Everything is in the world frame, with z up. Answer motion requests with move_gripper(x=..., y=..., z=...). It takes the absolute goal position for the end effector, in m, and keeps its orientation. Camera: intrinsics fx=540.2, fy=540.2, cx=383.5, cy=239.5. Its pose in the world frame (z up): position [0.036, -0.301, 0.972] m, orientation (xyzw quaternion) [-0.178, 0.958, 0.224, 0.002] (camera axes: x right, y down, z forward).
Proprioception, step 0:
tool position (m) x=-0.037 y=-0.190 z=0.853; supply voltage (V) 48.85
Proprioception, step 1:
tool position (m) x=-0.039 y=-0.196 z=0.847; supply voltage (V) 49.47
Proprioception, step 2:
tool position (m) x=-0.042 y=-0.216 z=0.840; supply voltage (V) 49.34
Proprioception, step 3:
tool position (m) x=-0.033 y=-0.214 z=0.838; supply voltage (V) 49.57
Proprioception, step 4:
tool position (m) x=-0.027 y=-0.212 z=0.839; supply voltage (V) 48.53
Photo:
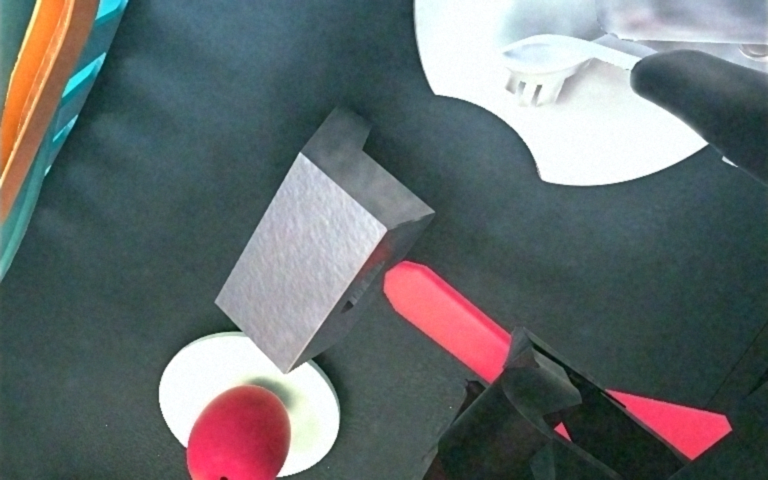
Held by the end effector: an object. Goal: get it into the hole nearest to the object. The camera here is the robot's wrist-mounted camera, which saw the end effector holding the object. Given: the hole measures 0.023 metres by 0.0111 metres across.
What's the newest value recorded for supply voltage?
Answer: 48.53 V

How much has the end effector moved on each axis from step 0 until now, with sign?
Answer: x=0.010 y=-0.022 z=-0.014

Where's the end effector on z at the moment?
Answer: 0.839
